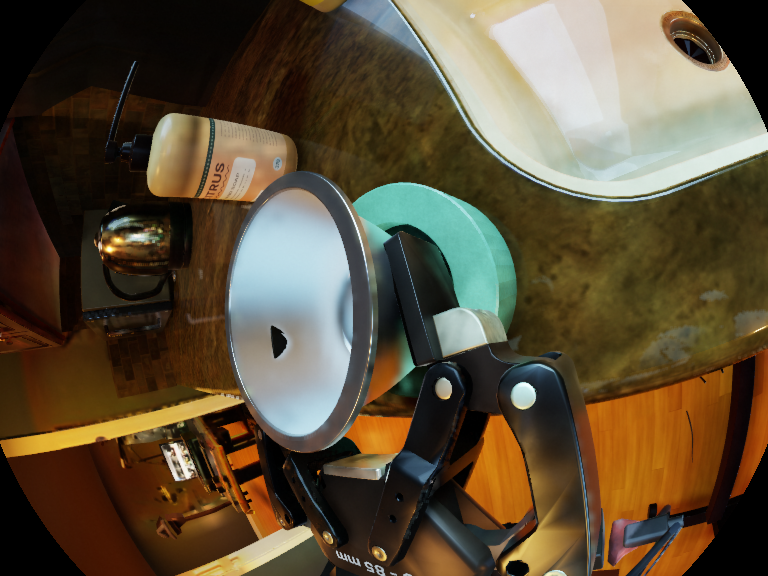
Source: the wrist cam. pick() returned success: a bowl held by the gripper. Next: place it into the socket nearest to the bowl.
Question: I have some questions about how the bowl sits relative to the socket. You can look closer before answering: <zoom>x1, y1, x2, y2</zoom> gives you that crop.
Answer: <zoom>210, 100, 570, 460</zoom>
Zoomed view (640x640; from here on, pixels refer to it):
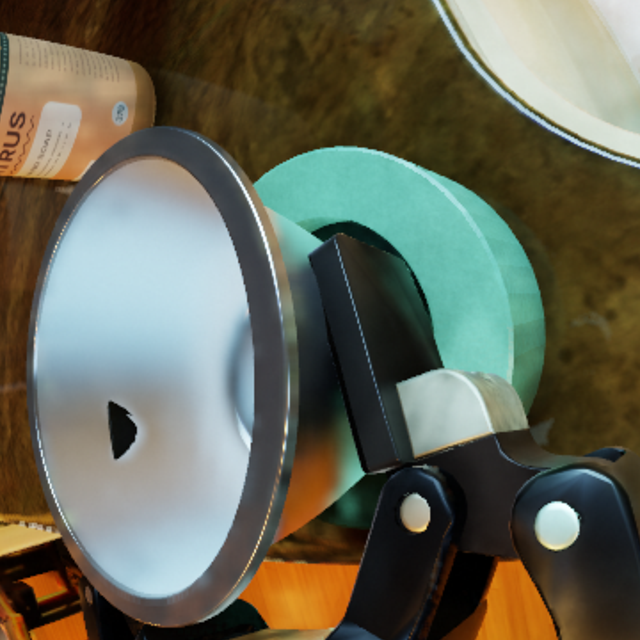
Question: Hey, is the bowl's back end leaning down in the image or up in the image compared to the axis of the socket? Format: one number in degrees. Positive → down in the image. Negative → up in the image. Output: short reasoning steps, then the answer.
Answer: Leading end at (308, 374)
50 mm back along its center line: (138, 376)
If it were straight, that would be at (141, 412)
The difference has a component of 35.7 px up in the image
At about 5.28 px/mm, that's 35.7 / 5.28 = 6.8 mm
Its back end leans asin(6.8 / 50) = 8° that way, so its leading end points down in the image
So: -8
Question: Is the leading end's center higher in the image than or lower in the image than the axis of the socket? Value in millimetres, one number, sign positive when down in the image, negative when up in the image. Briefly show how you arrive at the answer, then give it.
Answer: Leading end at (308, 374), socket at (319, 343)
Gap along the axis ≈ 5.9 mm
Pushed straight in, it lands at (322, 371)
Its miss has a component of 27.6 px down in the image
Scale that way ≈ 3.76 px/mm
Offset = 27.6 / 3.76 = 7.3 mm
So: +7.3
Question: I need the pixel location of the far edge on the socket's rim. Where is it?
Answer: (236, 362)
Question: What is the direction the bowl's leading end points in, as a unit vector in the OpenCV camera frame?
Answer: [0.64, 0.05, 0.77]
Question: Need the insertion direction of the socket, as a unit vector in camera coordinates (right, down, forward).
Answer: [0.63, -0.09, 0.77]
